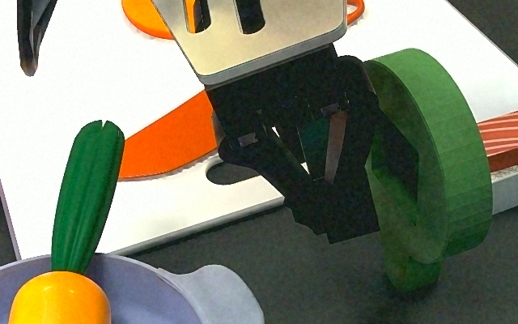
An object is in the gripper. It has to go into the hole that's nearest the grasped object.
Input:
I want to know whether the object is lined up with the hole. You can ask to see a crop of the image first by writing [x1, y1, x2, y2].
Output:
[248, 10, 518, 280]
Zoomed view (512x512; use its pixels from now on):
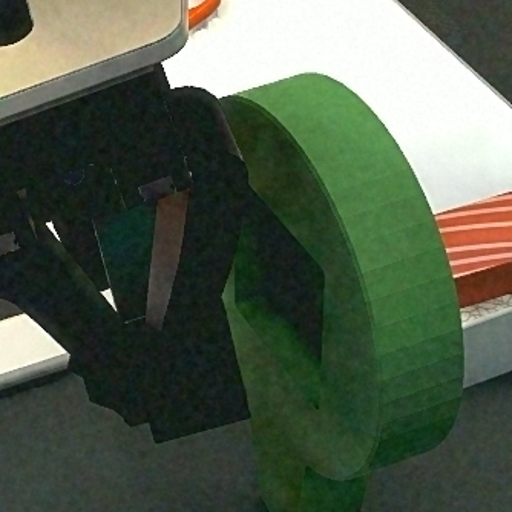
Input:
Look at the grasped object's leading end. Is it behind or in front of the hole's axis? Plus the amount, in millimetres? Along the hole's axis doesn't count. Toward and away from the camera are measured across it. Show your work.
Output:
Leading end at (218, 300), hole at (276, 290)
Gap along the axis ≈ 11.6 mm
Pushed straight in, it lands at (269, 283)
Its miss has a component of 5.2 px away from the viewer
Scale that way ≈ 1.81 px/mm
Offset = 5.2 / 1.81 = 2.9 mm
Final answer: Behind, 2.9 mm
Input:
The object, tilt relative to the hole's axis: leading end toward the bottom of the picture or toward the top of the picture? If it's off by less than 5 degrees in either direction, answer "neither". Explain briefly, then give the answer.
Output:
Leading end at (218, 300)
10 mm back along its center line: (171, 313)
If it were straight, that would be at (174, 314)
The difference has a component of 2.2 px toward the top of the picture
At about 4.91 px/mm, that's 2.2 / 4.91 = 0.4 mm
Its tail end leans asin(0.4 / 10) = 2° that way, so its leading end points toward the bottom of the picture
Final answer: neither
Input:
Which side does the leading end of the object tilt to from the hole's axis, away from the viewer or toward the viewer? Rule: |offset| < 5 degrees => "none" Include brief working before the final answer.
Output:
If it were straight, the object would be seen about 70° from end-on
It's seen about 88° from end-on
Its tail end leans 88 - 70 = 18° away from the viewer, so its leading end points toward the viewer
Final answer: Toward
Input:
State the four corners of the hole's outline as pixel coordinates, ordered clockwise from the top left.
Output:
(235, 168), (324, 271), (319, 412), (234, 306)
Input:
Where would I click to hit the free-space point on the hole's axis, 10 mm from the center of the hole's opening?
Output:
(233, 304)
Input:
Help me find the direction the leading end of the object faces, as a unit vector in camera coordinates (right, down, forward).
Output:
[0.96, -0.27, -0.06]
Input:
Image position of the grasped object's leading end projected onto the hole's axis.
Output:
(226, 307)
